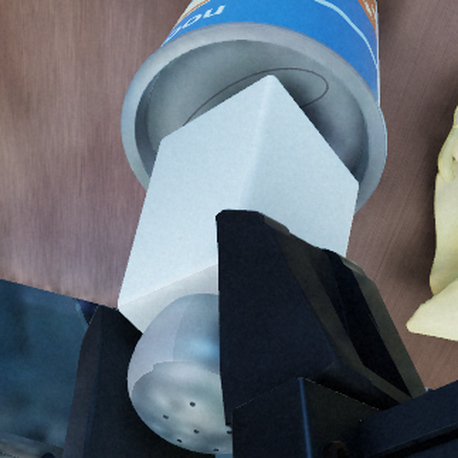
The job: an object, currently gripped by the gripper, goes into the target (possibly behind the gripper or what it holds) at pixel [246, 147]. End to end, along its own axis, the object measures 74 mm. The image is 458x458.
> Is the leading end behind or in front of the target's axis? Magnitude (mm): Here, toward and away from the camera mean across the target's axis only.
Behind, 0.5 mm
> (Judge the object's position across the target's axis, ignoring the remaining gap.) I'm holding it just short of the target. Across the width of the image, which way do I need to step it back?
To the left.
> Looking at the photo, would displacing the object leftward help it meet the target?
Yes
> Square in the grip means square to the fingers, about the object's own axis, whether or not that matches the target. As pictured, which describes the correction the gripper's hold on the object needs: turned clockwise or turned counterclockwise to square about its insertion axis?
It needs to be turned counterclockwise.
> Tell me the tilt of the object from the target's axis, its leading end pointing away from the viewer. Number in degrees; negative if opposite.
1
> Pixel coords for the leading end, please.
(258, 160)
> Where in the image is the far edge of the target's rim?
(227, 231)
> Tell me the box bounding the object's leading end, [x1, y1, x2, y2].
[159, 70, 361, 236]
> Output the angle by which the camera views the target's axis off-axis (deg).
36 degrees
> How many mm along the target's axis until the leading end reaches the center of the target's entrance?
3.4 mm
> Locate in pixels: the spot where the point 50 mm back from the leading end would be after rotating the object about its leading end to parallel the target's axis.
(221, 317)
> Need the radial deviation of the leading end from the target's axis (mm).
3.5 mm
